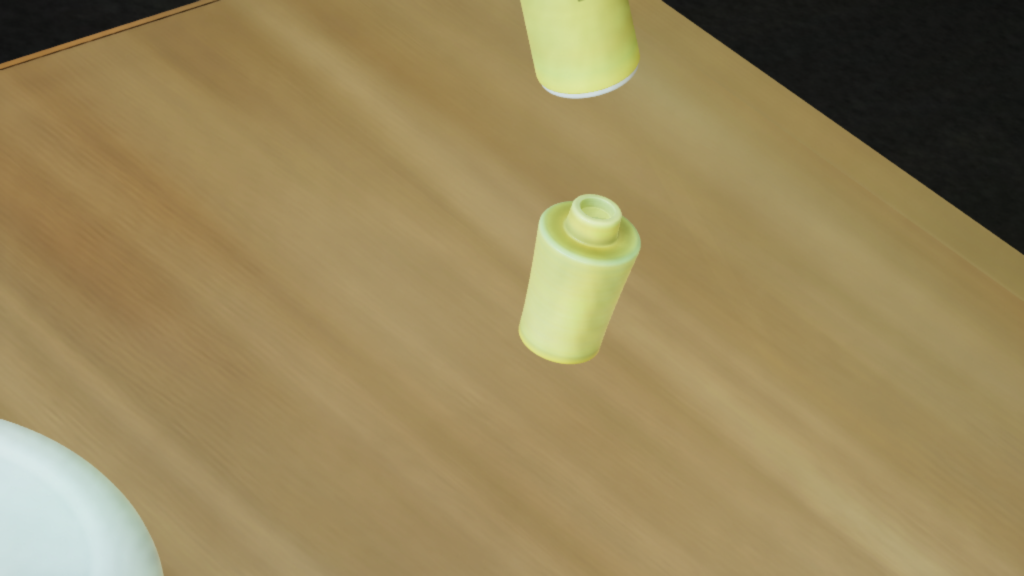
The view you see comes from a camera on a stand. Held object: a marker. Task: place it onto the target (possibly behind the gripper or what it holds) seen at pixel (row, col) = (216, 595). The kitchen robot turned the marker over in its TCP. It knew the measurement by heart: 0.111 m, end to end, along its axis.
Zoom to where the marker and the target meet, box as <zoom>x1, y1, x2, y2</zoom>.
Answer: <zoom>390, 0, 760, 370</zoom>
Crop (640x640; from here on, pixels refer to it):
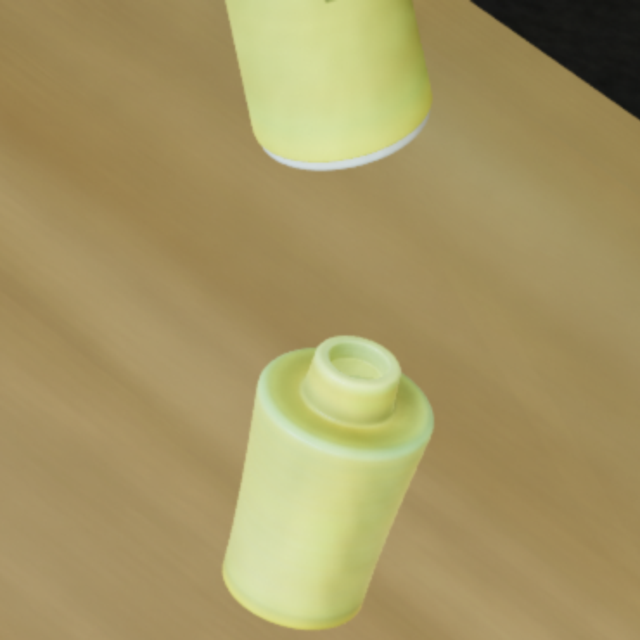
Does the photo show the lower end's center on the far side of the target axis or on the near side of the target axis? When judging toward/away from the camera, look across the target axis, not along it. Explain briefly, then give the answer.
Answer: Lower end at [345, 124], target at [355, 374]
Gap along the axis ≈ 24.9 mm
Pushed straight on, it lands at [288, 322]
Its miss has a component of 30.8 px to the far side
Scale that way ≈ 5.47 px/mm
Offset = 30.8 / 5.47 = 5.6 mm
=> far side
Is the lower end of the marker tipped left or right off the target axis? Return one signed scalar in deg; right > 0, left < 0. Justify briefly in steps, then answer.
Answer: Lower end at [345, 124]
10 mm back along its center line: [327, 39]
If it were straight, that would be at [369, 41]
The difference has a component of 40.8 px left
At about 10.1 px/mm, that's 40.8 / 10.1 = 4.0 mm
Its top leans asin(4.0 / 10) = 24° that way, so its lower end points right
=> 24
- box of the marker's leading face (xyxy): [256, 75, 434, 174]
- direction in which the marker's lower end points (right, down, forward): [0.20, 0.80, 0.57]
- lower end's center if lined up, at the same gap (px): [414, 175]
